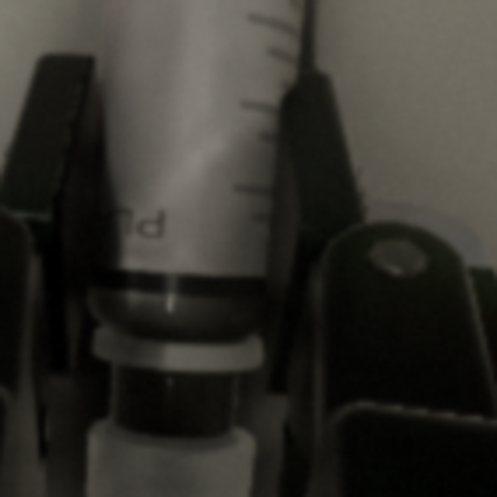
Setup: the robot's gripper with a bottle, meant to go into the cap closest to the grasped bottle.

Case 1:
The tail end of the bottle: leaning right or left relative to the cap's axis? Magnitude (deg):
0°

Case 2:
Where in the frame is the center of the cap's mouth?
x=172, y=433

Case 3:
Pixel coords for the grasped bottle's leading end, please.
x=171, y=424

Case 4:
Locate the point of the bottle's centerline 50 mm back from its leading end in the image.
x=201, y=26

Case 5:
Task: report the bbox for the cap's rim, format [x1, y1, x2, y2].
[104, 417, 239, 451]

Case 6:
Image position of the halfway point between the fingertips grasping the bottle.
x=180, y=131

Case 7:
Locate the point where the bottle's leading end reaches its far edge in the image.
x=172, y=411

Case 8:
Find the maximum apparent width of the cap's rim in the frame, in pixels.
135 px

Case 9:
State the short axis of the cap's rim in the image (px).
32 px

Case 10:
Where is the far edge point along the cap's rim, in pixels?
x=173, y=418

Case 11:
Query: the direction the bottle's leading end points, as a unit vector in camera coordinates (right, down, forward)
[-0.06, 0.98, 0.17]

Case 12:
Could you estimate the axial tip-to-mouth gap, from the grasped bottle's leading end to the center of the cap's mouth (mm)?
1.1 mm

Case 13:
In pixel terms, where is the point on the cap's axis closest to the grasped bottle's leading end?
x=172, y=424

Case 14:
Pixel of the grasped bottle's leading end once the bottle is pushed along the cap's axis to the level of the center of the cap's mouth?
x=171, y=433
